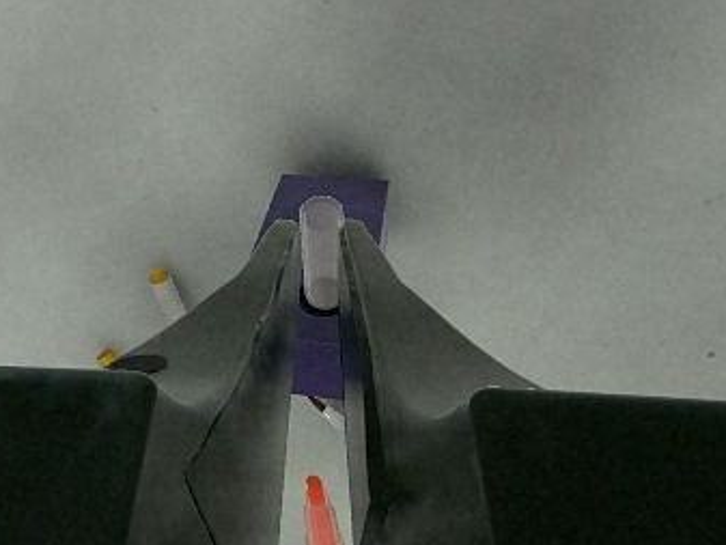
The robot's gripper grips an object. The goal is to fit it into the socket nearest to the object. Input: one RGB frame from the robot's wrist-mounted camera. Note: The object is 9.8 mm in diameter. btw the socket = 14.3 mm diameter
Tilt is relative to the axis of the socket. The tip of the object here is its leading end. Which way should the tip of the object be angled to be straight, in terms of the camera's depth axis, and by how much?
Toward the camera, 19.3°

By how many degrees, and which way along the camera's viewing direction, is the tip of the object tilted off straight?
19.3° away from the camera
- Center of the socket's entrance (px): (325, 296)
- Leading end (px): (324, 291)
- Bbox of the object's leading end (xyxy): [305, 274, 344, 309]
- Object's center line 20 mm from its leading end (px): (322, 249)
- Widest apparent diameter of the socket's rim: 57 px
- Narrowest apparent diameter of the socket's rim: 40 px
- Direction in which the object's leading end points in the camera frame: [0.07, 0.62, 0.78]
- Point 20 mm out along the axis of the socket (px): (321, 233)
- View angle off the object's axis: 27.7 degrees
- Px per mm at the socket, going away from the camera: 2.8
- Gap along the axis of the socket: 1.7 mm
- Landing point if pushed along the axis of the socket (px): (325, 296)
